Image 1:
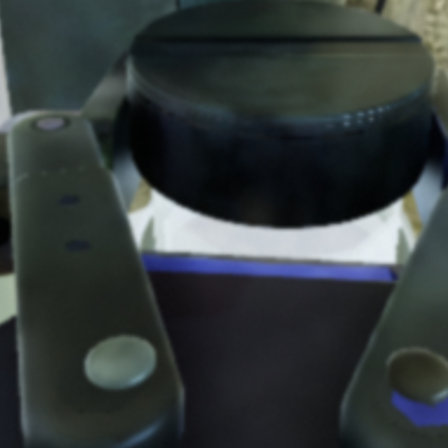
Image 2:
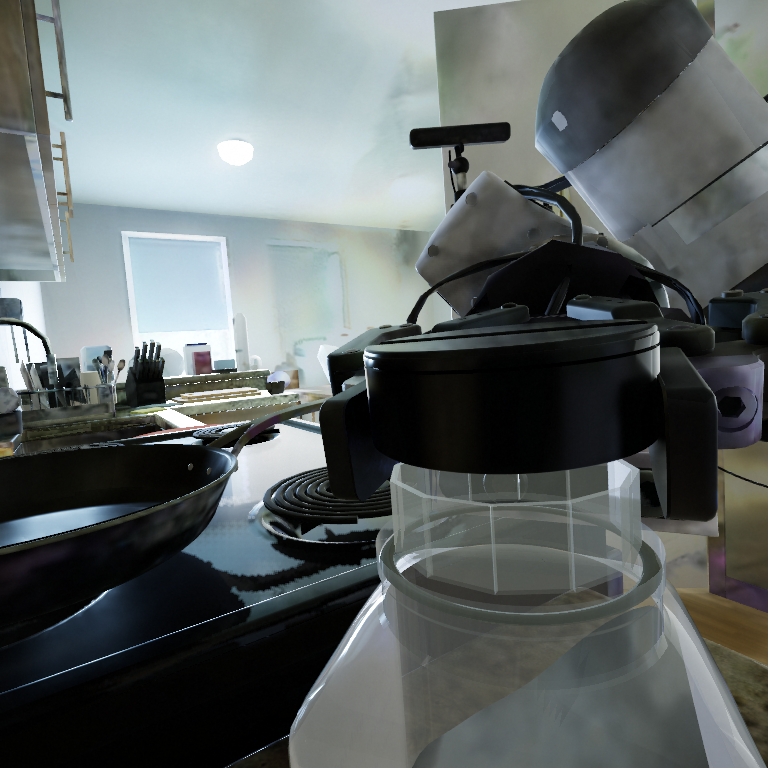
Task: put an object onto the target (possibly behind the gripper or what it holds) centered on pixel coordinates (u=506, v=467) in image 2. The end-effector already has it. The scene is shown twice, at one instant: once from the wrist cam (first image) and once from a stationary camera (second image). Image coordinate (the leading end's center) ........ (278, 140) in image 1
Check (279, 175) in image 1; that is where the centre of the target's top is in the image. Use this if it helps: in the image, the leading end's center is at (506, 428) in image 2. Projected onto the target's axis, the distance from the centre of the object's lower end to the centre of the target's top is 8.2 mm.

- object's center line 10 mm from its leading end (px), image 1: (280, 92)
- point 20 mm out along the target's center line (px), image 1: (284, 86)
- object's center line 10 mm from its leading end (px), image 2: (503, 380)
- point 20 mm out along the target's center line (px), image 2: (501, 370)
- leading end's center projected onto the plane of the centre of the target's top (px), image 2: (508, 467)
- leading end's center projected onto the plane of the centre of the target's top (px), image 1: (277, 175)

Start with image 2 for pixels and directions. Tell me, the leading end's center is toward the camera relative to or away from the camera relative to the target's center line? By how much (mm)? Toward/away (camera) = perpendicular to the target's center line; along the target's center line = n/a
0 mm

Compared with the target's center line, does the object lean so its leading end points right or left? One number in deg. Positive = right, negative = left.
1

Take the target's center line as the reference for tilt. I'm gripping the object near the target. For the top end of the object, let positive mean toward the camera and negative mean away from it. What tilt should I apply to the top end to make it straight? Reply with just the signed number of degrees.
-5

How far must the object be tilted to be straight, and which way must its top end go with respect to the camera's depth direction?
5 degrees, top end away from the camera

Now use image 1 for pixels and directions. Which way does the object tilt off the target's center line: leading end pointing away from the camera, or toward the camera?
toward

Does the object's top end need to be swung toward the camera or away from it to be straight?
The top end needs to be swung toward the camera.
